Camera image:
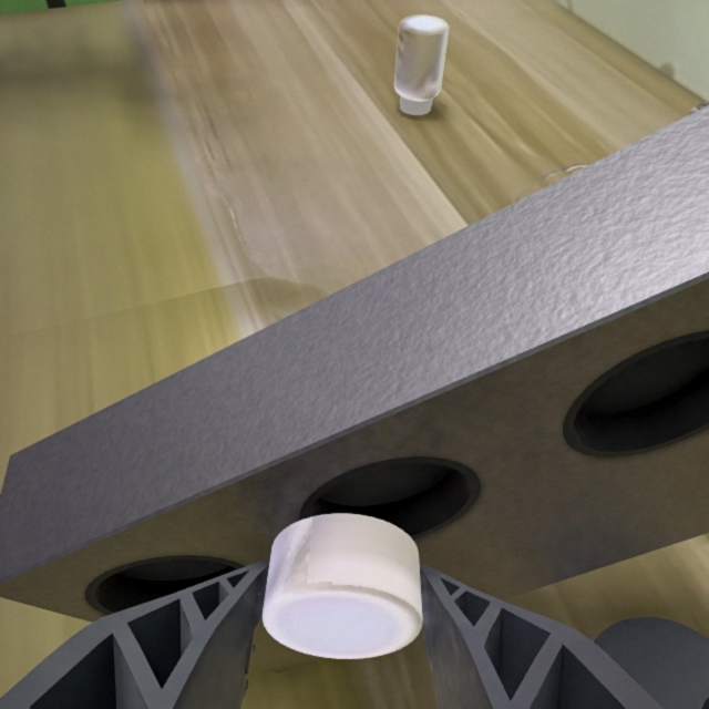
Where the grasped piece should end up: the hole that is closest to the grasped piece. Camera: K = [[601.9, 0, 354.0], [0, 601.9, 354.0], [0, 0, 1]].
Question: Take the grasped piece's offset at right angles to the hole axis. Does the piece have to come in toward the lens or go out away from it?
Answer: in

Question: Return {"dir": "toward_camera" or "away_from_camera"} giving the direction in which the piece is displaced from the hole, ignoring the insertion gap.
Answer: {"dir": "away_from_camera"}

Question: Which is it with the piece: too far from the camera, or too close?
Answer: Too far from the camera, 4.6 mm.

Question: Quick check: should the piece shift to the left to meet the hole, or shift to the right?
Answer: It should shift to the right.

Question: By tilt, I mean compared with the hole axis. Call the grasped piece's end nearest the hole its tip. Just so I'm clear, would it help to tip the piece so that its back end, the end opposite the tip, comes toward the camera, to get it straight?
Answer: No

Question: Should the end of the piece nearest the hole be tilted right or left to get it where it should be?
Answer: left
